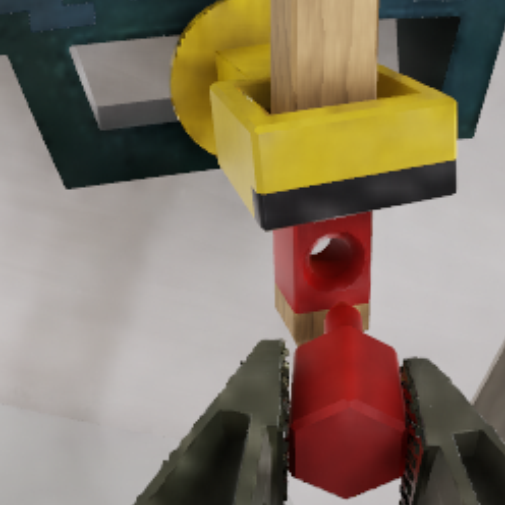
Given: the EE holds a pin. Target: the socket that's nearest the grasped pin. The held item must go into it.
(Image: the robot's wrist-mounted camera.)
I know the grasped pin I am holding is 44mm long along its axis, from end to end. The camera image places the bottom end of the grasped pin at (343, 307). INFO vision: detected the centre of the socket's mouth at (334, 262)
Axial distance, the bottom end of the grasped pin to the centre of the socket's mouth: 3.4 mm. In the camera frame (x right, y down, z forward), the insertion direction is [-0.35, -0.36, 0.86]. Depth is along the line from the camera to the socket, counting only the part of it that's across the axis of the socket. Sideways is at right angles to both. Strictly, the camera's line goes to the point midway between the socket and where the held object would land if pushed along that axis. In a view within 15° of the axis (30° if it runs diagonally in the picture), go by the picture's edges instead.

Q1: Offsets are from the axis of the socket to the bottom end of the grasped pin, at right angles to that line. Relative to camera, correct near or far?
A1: Near

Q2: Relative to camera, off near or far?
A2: Far

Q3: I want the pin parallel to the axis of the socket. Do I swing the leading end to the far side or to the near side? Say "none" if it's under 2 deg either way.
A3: near side

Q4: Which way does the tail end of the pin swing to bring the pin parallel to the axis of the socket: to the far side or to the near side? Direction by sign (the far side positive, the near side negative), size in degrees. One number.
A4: 10.8

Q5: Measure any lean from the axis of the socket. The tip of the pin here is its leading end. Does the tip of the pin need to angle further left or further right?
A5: Further left

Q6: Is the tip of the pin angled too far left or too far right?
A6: Too far right

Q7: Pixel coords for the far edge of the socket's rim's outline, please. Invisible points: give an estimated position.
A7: (349, 282)

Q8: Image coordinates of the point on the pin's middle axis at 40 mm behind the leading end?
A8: (347, 438)

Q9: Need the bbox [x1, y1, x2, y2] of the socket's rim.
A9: [305, 234, 362, 289]

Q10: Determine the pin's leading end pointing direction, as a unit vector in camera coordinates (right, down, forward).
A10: [-0.03, -0.38, 0.92]

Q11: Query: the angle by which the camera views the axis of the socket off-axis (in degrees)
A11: 31.5 deg

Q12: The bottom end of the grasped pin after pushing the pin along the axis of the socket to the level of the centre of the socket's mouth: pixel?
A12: (337, 299)
